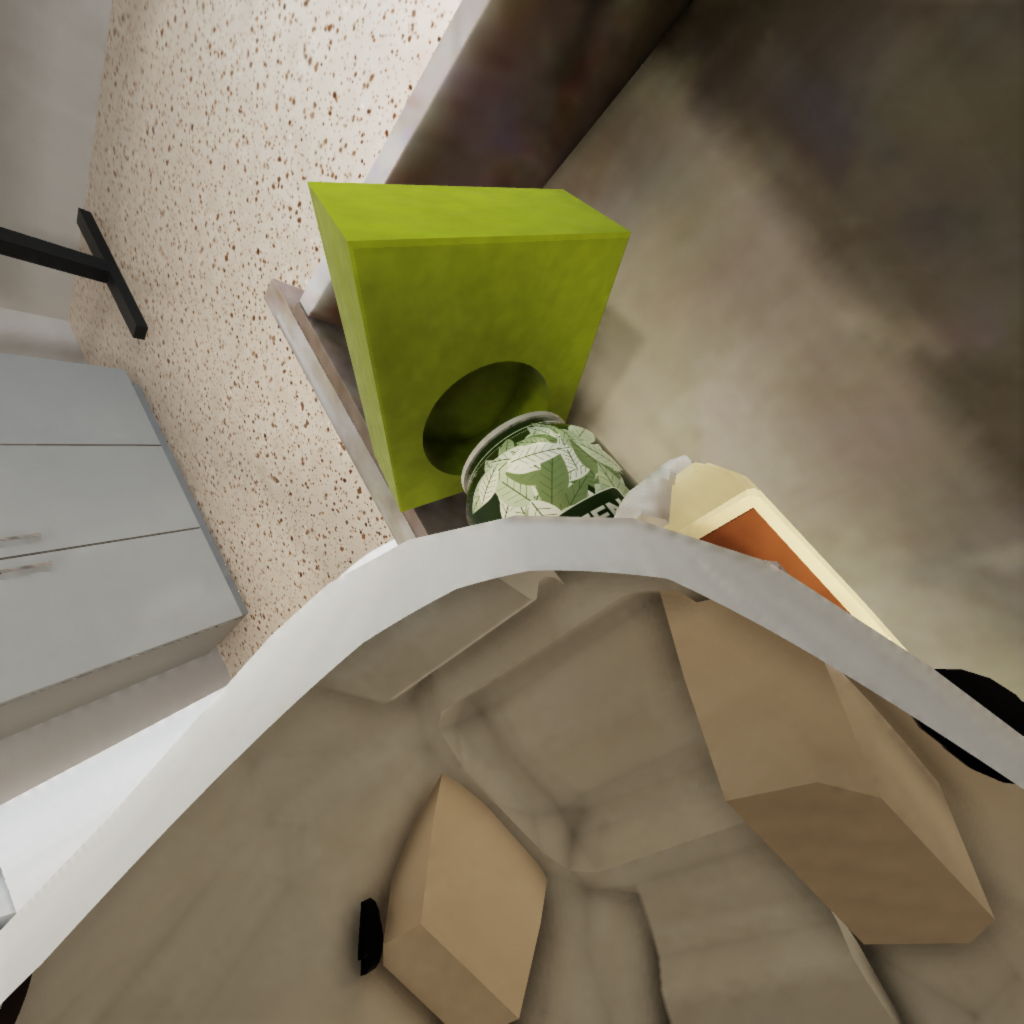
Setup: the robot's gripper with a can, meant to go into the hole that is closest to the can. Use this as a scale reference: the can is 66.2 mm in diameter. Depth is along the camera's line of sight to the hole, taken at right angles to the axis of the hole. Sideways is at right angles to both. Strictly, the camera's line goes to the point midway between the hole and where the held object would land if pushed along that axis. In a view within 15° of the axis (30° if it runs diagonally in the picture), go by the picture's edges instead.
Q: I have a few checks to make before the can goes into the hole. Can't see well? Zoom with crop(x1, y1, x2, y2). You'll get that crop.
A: crop(340, 320, 600, 580)
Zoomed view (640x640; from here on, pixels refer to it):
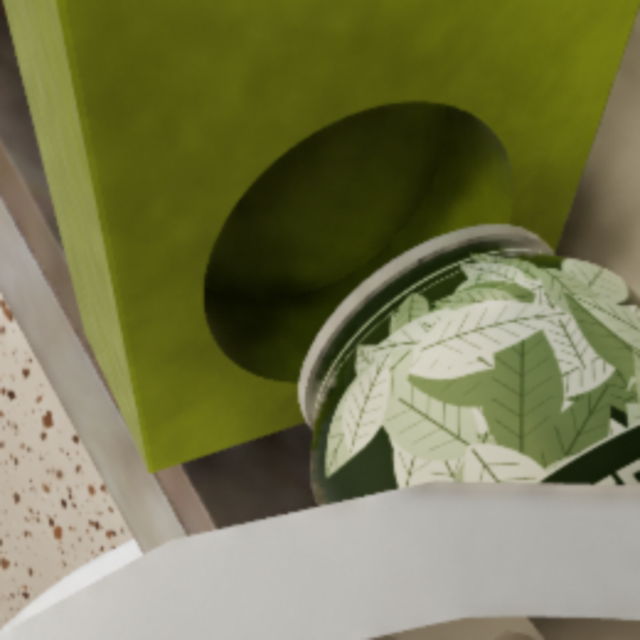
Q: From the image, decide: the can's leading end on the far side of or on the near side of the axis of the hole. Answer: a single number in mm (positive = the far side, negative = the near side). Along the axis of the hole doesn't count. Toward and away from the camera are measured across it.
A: -4.2
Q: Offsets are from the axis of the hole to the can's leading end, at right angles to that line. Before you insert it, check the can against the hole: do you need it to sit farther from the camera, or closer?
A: Farther
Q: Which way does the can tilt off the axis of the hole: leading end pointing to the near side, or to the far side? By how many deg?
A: 1 deg to the near side
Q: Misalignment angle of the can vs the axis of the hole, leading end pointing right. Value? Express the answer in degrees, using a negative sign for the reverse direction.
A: 0
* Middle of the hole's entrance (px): (367, 260)
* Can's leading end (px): (430, 341)
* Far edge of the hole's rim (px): (423, 338)
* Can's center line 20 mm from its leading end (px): (486, 421)
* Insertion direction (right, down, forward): [-0.49, -0.75, 0.44]
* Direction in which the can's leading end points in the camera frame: [-0.49, -0.76, 0.42]
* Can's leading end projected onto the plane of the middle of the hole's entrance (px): (362, 247)
